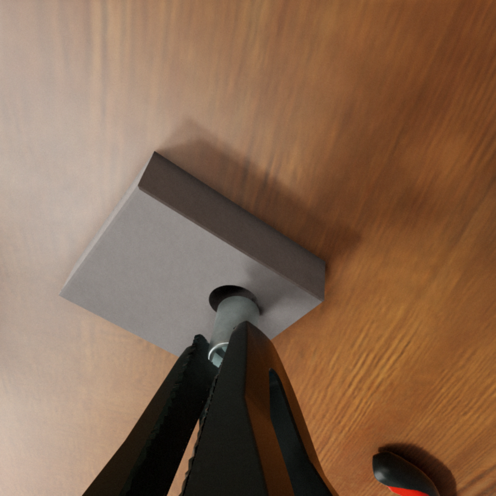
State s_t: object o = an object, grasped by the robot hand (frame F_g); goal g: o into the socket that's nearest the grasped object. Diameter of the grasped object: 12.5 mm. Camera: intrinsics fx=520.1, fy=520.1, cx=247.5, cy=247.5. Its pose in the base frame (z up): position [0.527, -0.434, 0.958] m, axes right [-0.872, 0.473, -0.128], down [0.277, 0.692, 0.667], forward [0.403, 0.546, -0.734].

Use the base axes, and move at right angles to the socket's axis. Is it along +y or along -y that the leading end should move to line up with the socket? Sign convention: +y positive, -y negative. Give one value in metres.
-0.0024
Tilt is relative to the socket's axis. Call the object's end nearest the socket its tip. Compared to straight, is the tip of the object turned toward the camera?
No
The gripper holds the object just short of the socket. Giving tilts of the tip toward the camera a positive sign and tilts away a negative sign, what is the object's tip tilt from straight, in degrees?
-11.3°
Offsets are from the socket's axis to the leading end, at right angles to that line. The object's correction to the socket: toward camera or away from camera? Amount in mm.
Toward camera, 1.6 mm.
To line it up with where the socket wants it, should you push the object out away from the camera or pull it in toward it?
Pull in
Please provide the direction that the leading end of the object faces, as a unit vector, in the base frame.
[0.12, 0.15, -0.98]
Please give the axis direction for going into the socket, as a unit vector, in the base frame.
[0.00, 0.00, -1.00]
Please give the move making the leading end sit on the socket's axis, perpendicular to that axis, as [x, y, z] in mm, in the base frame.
[0.6, -2.4, 0.0]
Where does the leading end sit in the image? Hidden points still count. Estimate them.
(238, 311)
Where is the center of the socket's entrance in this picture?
(233, 302)
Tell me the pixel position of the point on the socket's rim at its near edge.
(236, 285)
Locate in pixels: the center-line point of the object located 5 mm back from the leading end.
(236, 322)
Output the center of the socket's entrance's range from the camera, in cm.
15.4 cm
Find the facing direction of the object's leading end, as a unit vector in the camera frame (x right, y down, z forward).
[0.09, -0.51, 0.85]
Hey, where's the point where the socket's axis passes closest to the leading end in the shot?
(232, 307)
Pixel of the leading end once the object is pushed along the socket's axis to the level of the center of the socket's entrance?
(239, 307)
